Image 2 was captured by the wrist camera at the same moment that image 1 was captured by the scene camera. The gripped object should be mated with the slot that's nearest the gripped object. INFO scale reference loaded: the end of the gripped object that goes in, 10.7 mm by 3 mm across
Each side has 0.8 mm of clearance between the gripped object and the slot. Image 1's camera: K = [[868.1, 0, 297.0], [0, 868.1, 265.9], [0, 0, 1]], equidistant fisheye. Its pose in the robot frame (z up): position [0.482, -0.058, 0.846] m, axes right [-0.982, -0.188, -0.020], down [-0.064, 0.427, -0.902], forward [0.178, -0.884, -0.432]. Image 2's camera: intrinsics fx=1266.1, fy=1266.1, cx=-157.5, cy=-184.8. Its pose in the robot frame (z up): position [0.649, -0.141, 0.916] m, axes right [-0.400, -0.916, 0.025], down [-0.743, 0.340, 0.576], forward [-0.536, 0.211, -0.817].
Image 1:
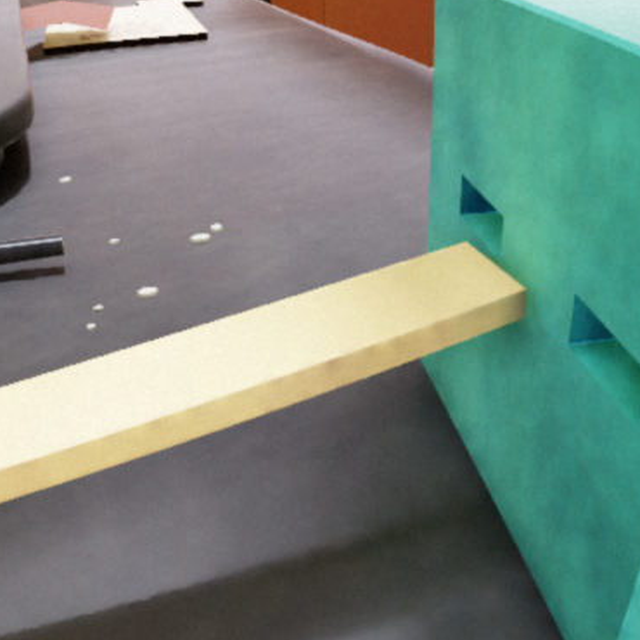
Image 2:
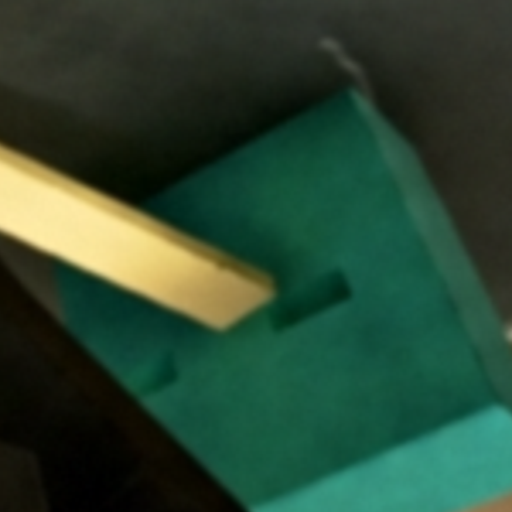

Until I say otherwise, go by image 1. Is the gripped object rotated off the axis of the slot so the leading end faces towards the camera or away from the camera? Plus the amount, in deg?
Away, 12 degrees
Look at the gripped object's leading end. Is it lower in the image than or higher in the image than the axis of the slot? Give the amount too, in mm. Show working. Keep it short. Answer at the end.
Leading end at [497, 276], slot at [480, 216]
Gap along the axis ≈ 0.9 mm
Pushed straight in, it lands at [506, 276]
Its miss has a component of 61.8 px down in the image
Scale that way ≈ 10.24 px/mm
Offset = 61.8 / 10.24 = 6.0 mm
Final answer: Lower, 6.0 mm
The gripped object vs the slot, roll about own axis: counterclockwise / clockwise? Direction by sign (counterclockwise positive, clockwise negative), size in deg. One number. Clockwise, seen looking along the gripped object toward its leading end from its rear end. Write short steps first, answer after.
Across its leading end, its midline runs from [497, 290] to [498, 262]
Matched to the slot, that would run from [497, 290] to [497, 262]
So it's rolled about 2° clockwise
Final answer: -2
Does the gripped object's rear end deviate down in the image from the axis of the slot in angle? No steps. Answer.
Yes
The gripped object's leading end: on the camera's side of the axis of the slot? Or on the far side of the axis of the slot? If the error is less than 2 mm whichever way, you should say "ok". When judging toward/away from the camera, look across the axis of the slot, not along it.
Camera's side
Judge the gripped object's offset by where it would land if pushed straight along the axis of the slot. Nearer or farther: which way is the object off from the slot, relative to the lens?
Nearer
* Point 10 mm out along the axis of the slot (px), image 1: [384, 223]
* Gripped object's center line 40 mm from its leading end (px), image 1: [79, 415]
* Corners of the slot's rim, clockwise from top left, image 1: [461, 174], [503, 217], [500, 262], [459, 215]
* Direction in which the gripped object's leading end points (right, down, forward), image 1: [0.91, -0.27, 0.32]
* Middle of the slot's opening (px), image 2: [307, 300]
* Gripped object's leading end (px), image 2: [248, 304]
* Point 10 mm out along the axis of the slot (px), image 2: [268, 269]
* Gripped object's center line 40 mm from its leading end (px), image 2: [17, 194]
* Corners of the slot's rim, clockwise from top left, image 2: [264, 304], [341, 266], [353, 296], [274, 334]
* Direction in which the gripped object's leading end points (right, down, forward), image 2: [0.85, 0.46, 0.24]
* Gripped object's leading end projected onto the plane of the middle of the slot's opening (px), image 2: [251, 307]
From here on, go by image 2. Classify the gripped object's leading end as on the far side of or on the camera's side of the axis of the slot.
Far side
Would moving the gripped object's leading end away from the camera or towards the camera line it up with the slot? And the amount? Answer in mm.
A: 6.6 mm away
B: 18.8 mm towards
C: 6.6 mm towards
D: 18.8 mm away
C
